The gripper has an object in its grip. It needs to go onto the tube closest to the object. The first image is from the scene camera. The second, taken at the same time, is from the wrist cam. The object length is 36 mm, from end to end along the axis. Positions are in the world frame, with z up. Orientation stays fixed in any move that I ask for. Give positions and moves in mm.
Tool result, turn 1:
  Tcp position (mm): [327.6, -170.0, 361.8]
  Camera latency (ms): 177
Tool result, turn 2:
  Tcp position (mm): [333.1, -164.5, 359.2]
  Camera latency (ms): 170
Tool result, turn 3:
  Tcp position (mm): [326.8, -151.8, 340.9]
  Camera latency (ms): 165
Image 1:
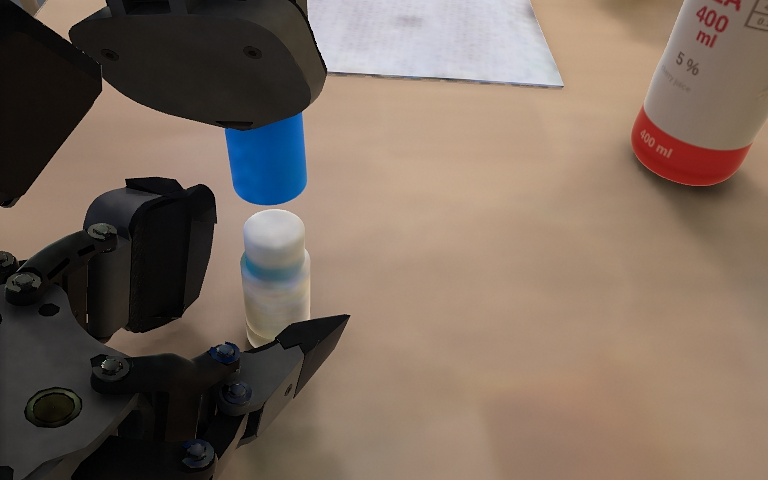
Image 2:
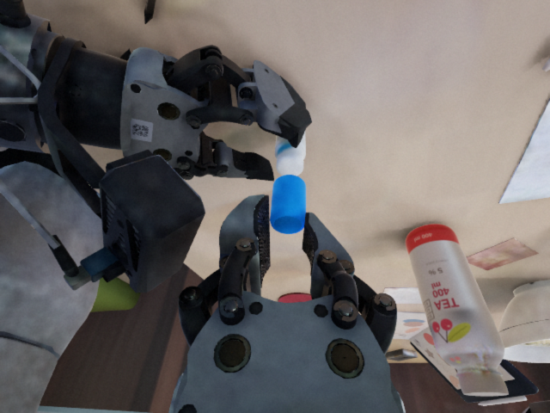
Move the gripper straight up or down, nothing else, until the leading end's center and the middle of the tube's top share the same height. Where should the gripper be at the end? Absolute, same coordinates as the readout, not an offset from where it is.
[326.8, -151.8, 320.0]
